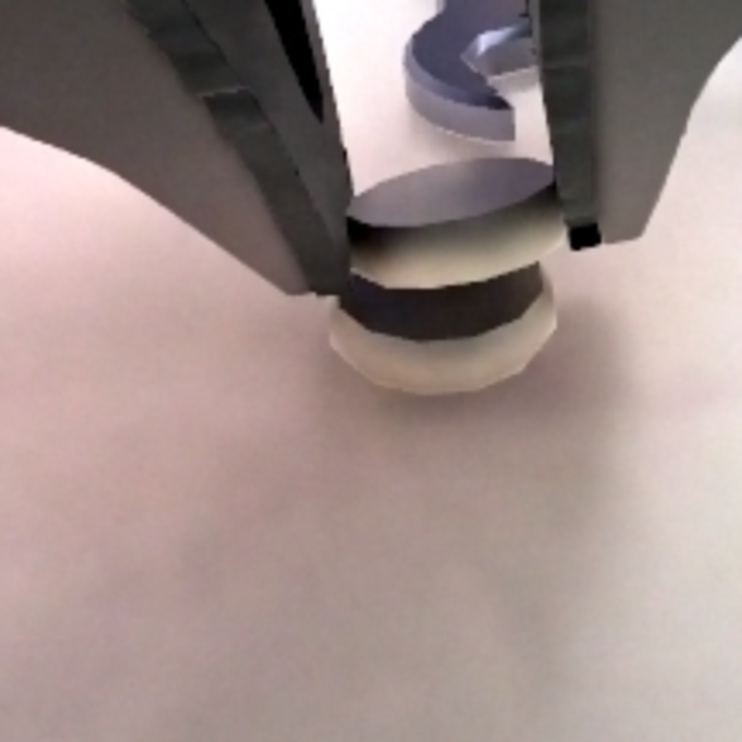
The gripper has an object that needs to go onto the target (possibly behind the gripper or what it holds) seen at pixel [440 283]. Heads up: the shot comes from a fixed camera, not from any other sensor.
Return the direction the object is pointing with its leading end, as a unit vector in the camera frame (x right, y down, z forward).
[0.16, 0.94, 0.30]
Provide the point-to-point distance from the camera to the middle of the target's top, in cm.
19.3 cm
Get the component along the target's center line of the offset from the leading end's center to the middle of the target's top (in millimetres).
3.6 mm
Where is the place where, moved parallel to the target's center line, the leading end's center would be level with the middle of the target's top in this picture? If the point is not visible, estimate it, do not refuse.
[465, 295]
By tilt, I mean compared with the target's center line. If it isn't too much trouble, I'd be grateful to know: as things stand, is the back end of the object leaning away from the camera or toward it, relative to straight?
Away
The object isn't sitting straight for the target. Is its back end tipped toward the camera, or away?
Away
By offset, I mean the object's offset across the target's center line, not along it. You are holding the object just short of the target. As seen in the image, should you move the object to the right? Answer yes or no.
No
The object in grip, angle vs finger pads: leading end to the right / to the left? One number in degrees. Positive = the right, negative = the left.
0.0
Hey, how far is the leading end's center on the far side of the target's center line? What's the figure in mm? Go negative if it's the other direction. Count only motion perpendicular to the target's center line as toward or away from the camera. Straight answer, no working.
-1.8
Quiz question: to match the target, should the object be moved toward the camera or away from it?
Away from it
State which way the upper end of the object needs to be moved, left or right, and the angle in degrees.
Right, 7.0 degrees
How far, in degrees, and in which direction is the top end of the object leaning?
7.0° to the left
